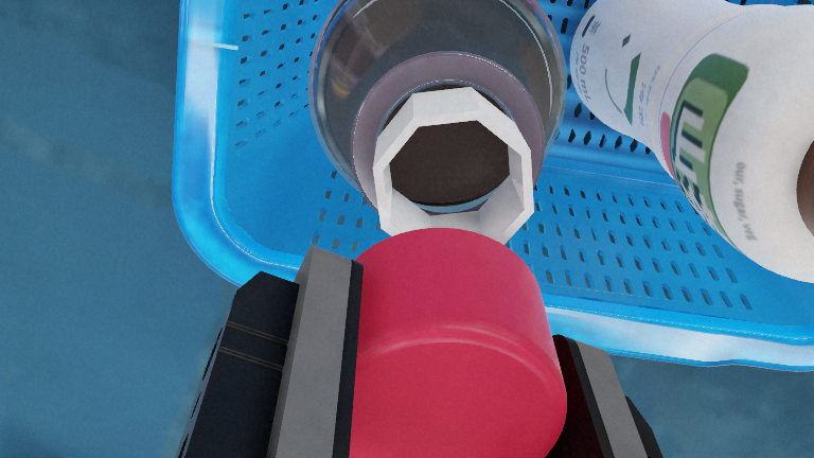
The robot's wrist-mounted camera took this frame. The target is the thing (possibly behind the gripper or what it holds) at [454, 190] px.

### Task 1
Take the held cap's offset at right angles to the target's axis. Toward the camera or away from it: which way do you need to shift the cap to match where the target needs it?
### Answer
Toward
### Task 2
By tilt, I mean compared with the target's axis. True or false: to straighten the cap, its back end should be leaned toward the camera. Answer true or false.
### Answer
true
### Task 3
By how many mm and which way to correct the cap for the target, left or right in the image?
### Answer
4.6 mm right
